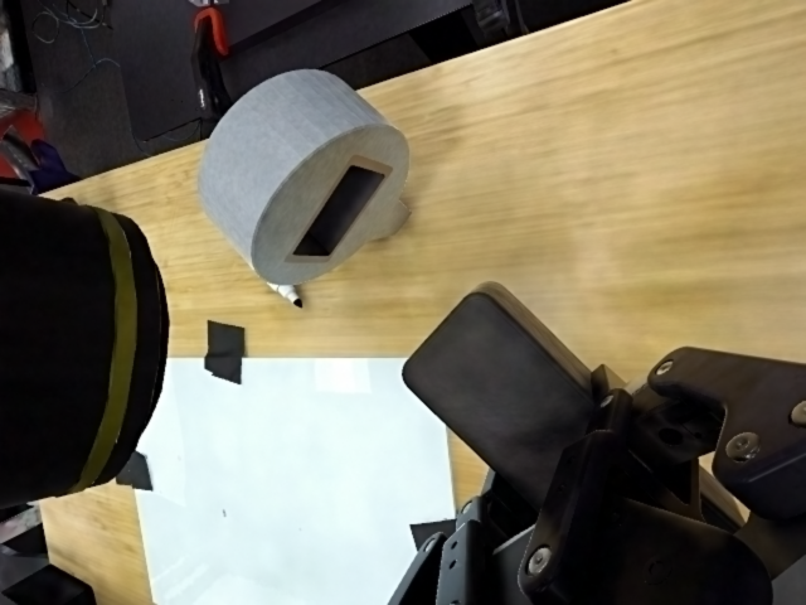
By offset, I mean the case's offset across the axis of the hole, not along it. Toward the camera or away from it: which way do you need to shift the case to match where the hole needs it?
Away

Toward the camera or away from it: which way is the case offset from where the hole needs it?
Toward

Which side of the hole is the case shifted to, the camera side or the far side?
The camera side, 26.8 mm.

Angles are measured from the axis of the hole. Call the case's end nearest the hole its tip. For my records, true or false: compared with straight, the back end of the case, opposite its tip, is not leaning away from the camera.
False

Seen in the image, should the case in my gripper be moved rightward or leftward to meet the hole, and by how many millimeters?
Rightward, 1.2 mm
